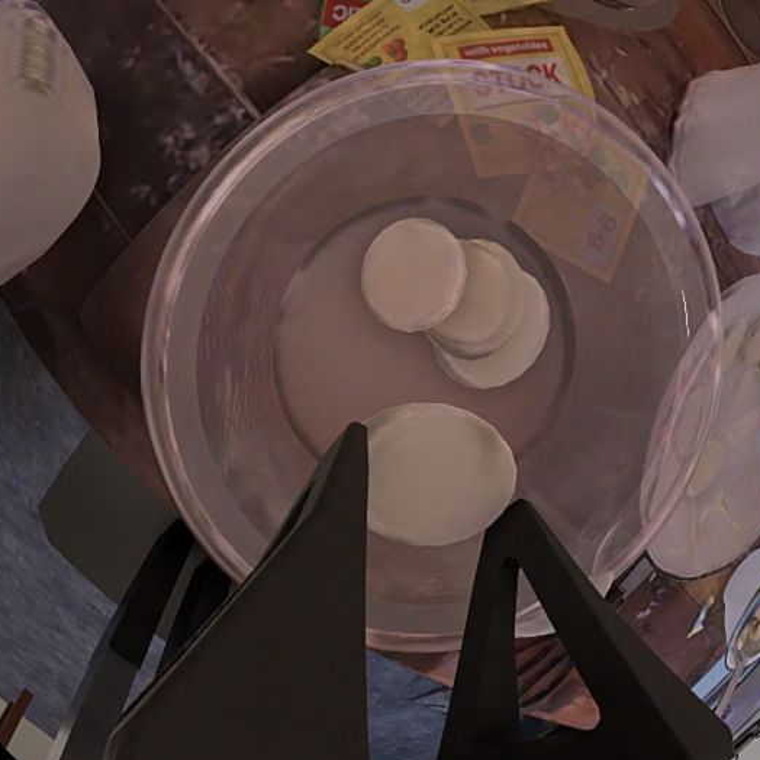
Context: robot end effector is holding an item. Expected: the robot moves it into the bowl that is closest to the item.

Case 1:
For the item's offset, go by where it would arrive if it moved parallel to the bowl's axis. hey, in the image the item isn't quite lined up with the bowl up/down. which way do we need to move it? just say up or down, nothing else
up
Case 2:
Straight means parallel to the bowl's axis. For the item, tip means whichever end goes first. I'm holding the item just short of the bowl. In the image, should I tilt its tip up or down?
Down
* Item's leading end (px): (427, 474)
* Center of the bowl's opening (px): (497, 397)
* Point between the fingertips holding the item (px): (434, 479)
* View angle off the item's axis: 29°
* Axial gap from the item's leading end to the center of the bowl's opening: 2.4 mm
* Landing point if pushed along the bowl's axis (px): (425, 471)
